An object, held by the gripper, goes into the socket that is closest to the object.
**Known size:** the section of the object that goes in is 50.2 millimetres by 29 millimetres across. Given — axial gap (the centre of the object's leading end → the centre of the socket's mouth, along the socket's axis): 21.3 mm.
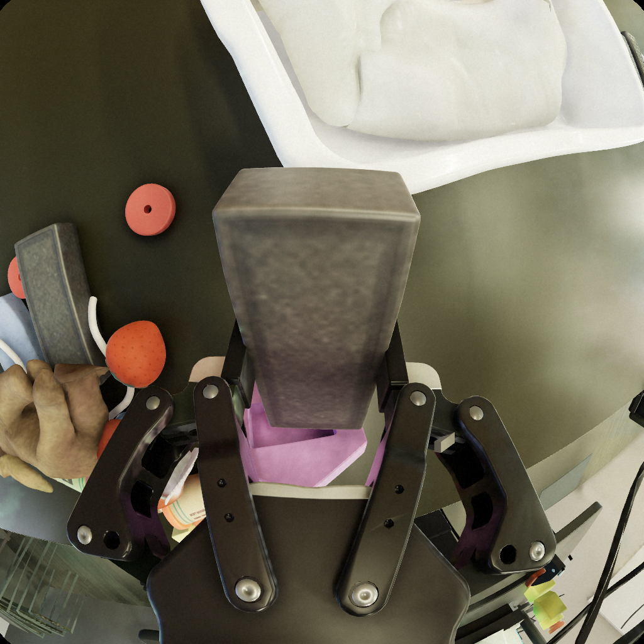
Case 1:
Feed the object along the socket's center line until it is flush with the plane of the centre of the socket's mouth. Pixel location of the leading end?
[317, 423]
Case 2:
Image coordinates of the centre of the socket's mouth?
[290, 419]
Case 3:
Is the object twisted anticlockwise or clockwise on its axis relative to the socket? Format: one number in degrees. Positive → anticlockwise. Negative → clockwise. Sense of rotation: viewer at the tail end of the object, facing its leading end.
-13
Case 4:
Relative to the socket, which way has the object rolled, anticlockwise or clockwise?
clockwise
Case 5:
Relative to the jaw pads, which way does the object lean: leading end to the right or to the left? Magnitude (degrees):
0°
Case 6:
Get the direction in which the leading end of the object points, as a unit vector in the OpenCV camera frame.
[-0.02, 0.67, 0.74]
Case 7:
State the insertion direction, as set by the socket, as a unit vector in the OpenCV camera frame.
[0.00, 0.71, 0.70]
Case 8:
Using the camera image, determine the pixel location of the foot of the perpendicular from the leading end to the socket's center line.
[286, 402]
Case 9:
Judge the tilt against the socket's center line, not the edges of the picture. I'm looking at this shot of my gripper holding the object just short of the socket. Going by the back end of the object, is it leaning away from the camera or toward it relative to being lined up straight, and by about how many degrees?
Toward the camera, 3°
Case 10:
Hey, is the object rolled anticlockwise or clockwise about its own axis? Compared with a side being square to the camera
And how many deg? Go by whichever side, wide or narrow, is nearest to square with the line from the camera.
clockwise, 2°
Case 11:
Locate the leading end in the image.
[316, 406]
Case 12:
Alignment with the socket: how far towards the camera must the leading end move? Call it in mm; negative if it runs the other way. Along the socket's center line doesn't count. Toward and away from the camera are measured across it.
-4.4
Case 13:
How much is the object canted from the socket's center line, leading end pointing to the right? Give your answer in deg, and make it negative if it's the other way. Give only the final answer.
0
